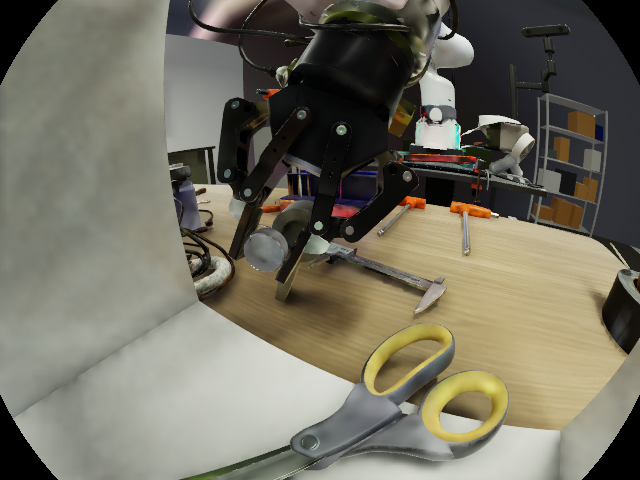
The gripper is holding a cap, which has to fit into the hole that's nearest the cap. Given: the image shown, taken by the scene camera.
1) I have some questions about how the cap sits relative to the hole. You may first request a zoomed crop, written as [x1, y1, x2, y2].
[210, 170, 330, 290]
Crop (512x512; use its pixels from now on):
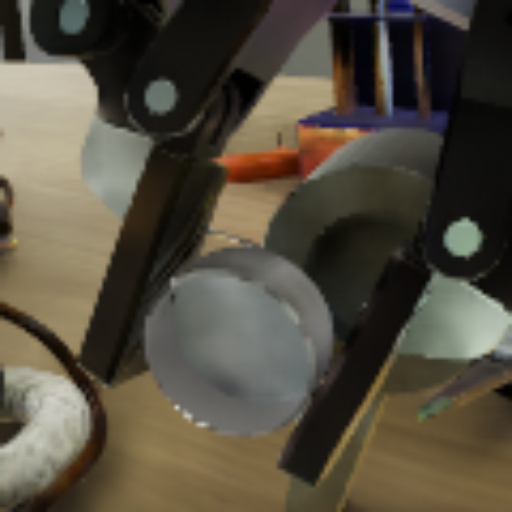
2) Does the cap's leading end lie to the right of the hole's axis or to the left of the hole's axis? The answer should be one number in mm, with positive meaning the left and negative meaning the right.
11.4
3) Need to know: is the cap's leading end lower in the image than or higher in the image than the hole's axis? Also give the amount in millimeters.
higher, 6.2 mm
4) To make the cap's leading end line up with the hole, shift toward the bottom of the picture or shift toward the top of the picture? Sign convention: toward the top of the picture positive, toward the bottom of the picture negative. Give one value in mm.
-6.2
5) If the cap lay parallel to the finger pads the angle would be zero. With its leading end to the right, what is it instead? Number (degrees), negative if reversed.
-2
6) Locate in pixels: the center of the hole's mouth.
(376, 285)
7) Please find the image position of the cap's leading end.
(252, 325)
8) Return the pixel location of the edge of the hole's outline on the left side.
(303, 280)
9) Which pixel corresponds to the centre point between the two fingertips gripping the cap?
(210, 419)
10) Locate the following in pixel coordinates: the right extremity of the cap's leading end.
(336, 331)
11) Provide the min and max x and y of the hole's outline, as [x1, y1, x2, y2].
[303, 212, 451, 354]
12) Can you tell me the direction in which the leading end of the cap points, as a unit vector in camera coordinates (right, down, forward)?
[0.16, -0.38, 0.91]
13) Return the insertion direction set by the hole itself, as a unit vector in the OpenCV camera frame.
[0.17, -0.39, 0.91]
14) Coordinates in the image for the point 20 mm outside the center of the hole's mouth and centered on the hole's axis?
(347, 329)
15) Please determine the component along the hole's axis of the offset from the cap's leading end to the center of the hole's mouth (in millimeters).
34.2 mm
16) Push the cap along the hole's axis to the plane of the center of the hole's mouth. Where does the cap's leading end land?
(316, 250)
